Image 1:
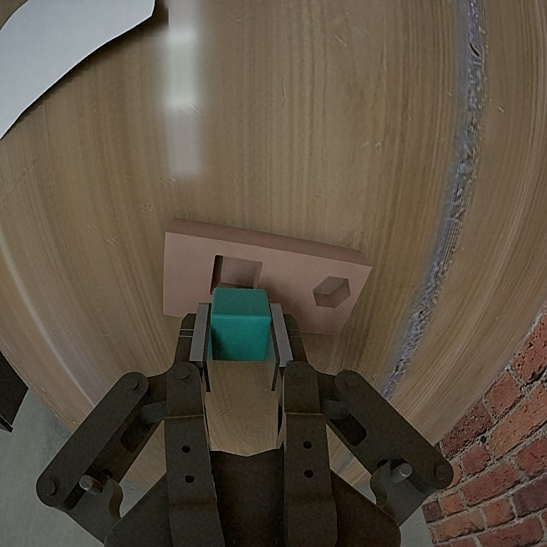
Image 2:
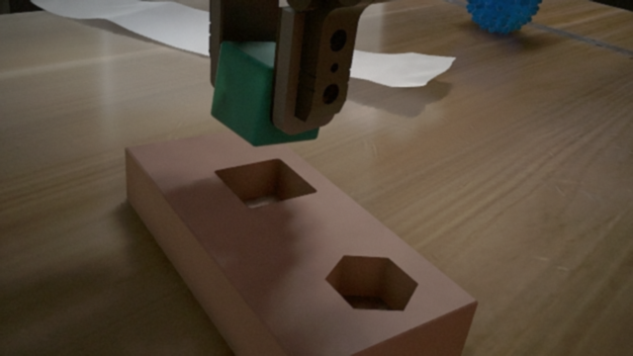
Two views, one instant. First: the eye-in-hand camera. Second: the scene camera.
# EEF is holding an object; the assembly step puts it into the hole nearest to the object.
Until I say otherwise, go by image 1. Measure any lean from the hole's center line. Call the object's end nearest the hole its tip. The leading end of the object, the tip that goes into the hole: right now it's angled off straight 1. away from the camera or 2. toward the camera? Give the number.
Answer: 1

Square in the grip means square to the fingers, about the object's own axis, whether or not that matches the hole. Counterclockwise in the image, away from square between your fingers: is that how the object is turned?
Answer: No

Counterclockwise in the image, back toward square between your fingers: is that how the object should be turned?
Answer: Yes

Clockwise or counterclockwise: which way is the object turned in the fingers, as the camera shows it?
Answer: clockwise

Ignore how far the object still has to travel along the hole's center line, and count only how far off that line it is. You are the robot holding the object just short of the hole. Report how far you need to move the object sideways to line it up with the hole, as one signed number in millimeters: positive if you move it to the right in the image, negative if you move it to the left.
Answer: -1.9 mm

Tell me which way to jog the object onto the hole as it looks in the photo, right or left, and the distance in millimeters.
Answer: Left, 1.9 millimeters

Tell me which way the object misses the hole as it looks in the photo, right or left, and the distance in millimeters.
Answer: Right, 1.9 millimeters

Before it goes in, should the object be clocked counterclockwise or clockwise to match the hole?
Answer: clockwise

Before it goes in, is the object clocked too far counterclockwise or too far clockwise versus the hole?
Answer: counterclockwise

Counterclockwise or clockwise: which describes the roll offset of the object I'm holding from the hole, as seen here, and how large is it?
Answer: Counterclockwise, 6°.

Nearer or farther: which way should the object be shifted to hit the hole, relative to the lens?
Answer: Nearer

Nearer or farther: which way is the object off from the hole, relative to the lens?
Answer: Farther

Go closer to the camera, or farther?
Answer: Closer.
